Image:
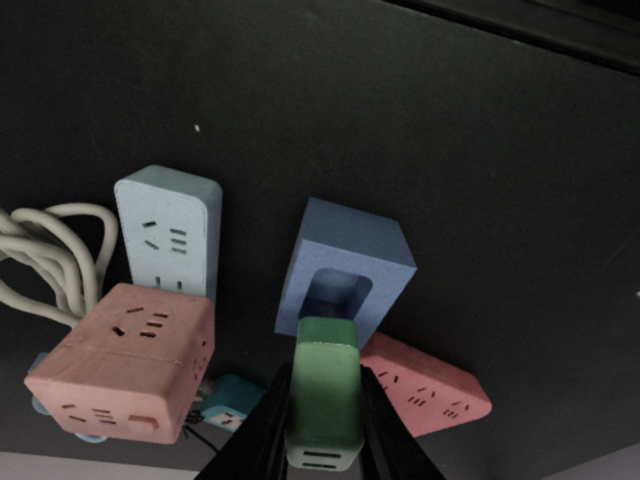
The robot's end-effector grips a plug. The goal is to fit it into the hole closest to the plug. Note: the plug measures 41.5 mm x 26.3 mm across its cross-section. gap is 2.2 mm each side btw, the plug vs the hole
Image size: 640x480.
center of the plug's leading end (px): (327, 312)
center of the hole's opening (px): (333, 302)
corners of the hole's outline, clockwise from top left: (317, 264), (377, 279), (345, 332), (295, 322)
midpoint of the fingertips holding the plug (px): (325, 376)
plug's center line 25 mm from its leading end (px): (325, 358)
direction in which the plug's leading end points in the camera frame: [0.06, -0.64, 0.77]
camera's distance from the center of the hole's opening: 14.0 cm
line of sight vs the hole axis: 49°
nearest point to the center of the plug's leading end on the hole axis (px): (333, 306)
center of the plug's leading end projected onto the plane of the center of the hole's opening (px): (327, 308)
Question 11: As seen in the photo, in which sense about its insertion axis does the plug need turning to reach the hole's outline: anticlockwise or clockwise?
clockwise
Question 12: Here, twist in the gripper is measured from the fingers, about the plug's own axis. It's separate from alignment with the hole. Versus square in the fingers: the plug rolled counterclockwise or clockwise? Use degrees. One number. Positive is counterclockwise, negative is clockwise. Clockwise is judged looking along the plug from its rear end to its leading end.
-1
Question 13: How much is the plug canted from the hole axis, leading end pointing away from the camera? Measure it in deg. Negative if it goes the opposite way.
-4
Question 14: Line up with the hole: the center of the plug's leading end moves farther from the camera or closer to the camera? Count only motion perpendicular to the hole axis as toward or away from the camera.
closer
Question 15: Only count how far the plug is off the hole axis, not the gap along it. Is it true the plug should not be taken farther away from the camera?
Yes
